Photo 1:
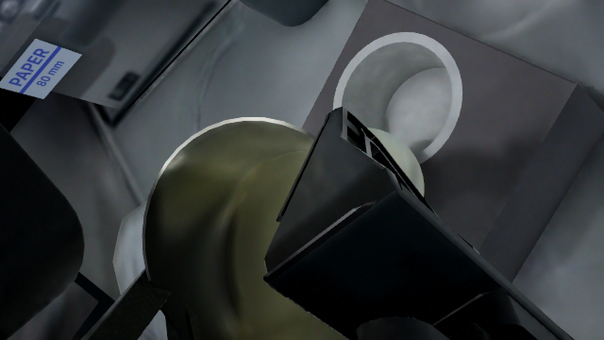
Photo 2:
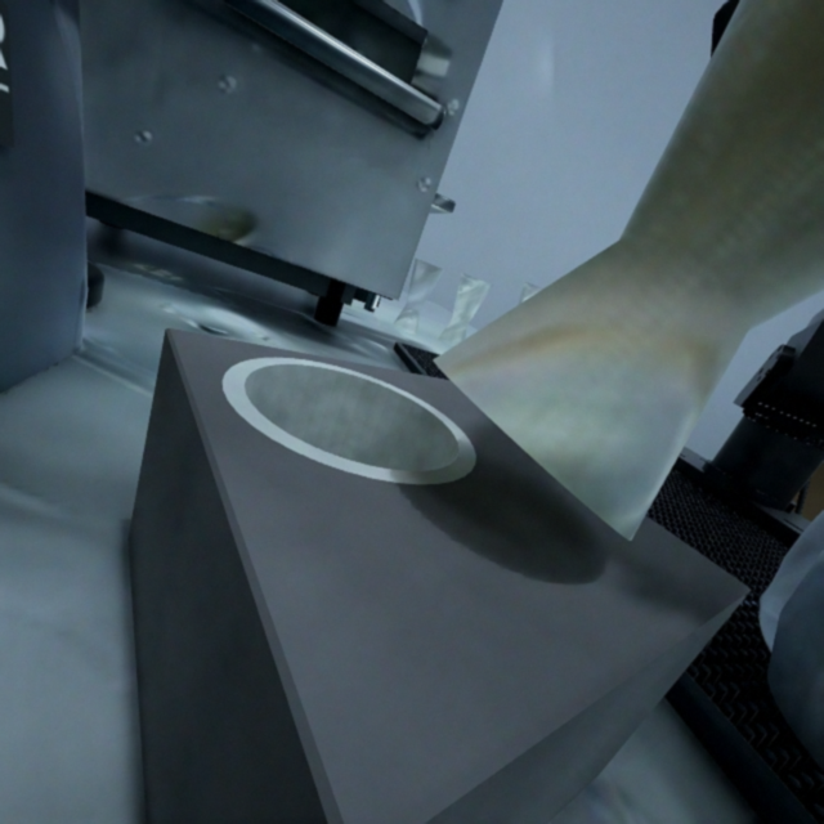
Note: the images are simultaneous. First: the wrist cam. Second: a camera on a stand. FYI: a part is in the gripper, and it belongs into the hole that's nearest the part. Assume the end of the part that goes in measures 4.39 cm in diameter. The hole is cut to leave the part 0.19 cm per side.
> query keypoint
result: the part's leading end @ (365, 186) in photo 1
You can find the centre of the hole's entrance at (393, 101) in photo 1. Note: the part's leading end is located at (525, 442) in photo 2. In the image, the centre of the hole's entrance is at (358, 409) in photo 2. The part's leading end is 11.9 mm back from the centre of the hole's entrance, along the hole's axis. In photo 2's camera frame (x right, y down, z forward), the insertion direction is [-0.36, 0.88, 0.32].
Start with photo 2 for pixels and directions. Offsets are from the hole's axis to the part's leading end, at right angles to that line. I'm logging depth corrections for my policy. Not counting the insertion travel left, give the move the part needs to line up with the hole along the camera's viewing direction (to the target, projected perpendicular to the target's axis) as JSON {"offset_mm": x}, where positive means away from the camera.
{"offset_mm": 13.2}
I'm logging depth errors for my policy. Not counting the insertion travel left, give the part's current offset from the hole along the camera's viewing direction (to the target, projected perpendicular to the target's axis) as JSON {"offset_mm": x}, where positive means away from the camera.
{"offset_mm": -13.2}
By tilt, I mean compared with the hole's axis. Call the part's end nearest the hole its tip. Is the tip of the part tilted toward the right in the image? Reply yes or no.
no
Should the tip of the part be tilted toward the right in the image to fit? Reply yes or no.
yes
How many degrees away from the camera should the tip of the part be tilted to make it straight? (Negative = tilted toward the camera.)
10°
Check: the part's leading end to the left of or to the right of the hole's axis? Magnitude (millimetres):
32.6 mm right
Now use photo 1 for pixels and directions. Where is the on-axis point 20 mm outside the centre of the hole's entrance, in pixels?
(369, 89)
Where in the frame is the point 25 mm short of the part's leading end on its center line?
(346, 197)
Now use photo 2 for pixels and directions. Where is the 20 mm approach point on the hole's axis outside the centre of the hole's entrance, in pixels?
(389, 323)
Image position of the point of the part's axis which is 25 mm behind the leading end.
(630, 334)
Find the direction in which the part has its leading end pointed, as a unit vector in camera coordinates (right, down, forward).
[-0.66, 0.73, 0.17]
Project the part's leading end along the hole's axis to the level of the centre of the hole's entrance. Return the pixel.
(497, 497)
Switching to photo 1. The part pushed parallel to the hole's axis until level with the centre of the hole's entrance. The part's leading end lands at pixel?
(380, 190)
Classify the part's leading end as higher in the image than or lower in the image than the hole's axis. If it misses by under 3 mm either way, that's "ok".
Lower
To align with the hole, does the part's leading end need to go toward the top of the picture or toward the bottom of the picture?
Up
